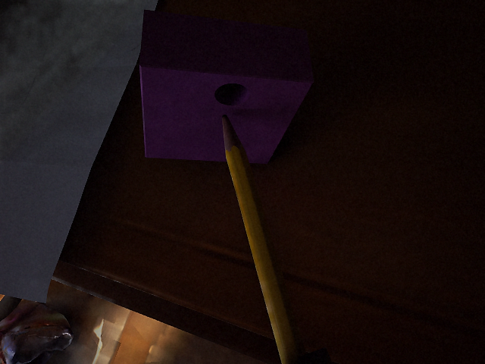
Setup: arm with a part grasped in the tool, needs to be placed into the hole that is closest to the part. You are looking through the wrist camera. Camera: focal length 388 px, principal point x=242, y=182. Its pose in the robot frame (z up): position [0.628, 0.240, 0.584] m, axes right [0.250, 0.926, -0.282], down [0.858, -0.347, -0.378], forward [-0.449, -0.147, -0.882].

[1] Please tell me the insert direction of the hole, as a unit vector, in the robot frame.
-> [-0.98, 0.22, 0.00]
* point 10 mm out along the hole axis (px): x=232, y=119

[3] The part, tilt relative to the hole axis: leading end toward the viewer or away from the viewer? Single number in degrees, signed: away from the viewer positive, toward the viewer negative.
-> 3

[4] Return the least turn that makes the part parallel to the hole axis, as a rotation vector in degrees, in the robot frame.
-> [0, -1, -12]

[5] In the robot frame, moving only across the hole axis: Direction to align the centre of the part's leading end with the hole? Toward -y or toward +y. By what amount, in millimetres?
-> +y, 6 mm

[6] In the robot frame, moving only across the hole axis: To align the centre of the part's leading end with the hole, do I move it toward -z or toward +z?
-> +z
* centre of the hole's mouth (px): x=232, y=94

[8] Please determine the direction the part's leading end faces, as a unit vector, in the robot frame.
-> [-1.00, 0.01, 0.01]
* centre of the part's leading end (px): x=224, y=115
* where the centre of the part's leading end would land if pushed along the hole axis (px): x=224, y=110

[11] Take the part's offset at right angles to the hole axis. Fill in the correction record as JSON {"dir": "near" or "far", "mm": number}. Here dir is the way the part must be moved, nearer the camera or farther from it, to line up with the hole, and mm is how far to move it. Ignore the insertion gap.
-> {"dir": "near", "mm": 10}

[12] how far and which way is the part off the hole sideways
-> 3 mm left

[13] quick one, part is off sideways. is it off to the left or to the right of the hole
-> to the left

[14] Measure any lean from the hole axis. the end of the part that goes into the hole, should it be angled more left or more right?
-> right

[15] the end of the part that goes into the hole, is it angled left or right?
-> left
